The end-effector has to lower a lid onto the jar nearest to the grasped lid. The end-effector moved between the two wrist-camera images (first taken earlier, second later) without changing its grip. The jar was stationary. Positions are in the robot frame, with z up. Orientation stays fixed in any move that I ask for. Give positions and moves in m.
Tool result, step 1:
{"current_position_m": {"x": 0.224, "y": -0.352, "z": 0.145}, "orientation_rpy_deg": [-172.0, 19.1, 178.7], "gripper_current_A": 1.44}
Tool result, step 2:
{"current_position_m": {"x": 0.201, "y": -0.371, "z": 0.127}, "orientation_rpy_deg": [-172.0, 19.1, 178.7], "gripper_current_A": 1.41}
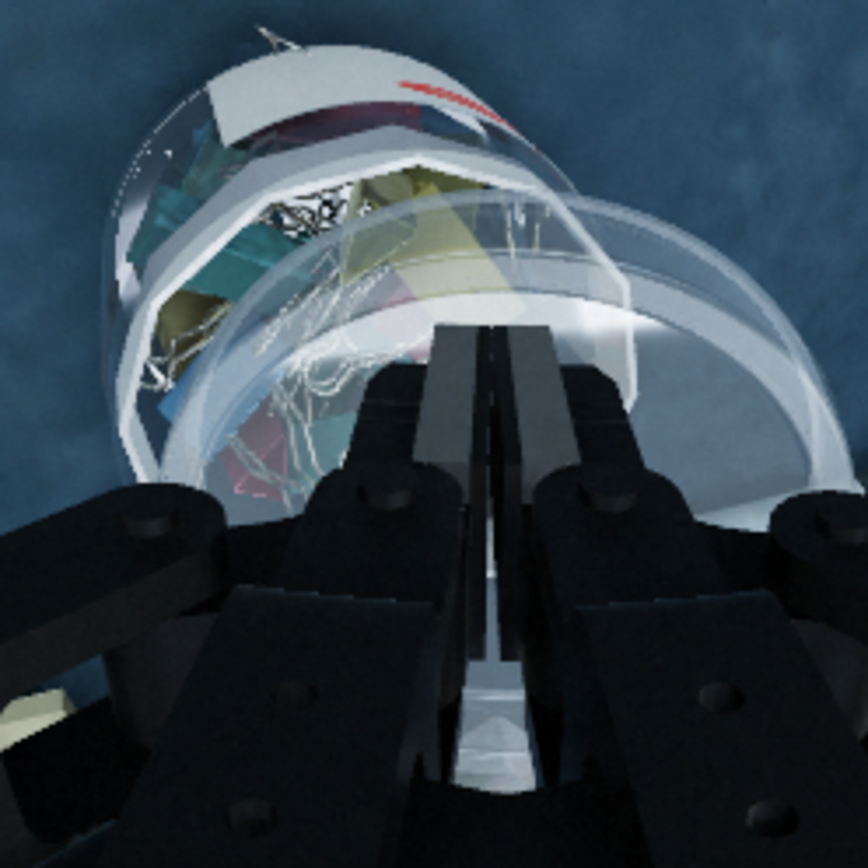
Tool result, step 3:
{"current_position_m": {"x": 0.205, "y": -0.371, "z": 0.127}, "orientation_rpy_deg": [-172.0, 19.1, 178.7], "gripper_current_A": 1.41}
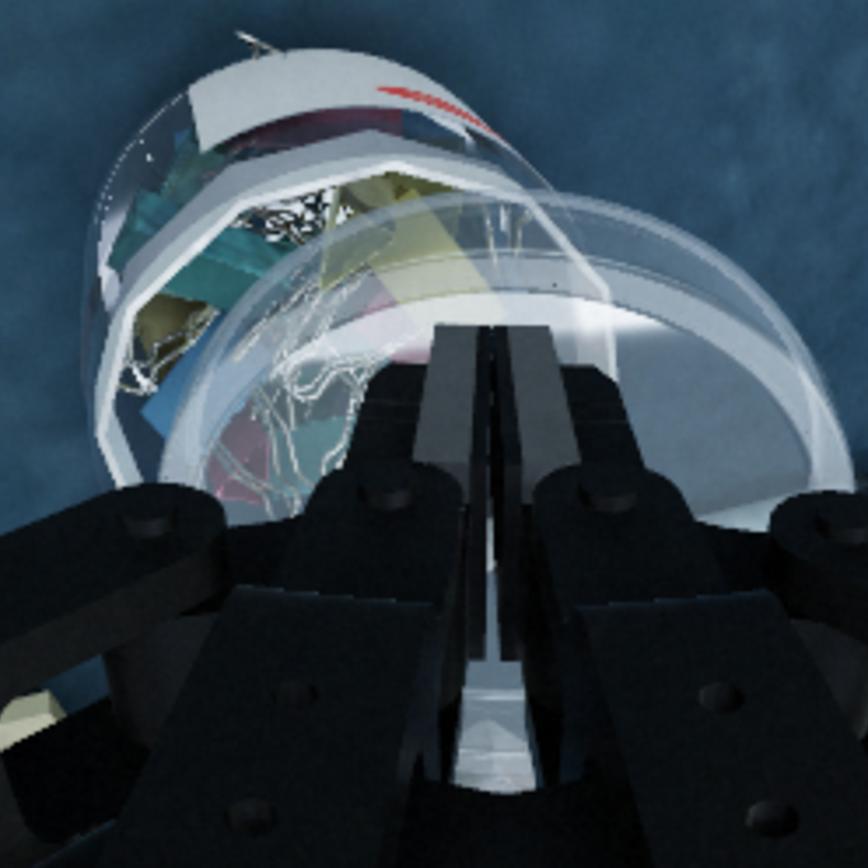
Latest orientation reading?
[-172.0, 19.1, 178.7]
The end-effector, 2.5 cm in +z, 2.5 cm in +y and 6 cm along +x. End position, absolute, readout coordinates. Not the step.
{"x": 0.265, "y": -0.346, "z": 0.152}
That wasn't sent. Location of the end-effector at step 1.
{"x": 0.224, "y": -0.352, "z": 0.145}
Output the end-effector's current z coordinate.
0.127
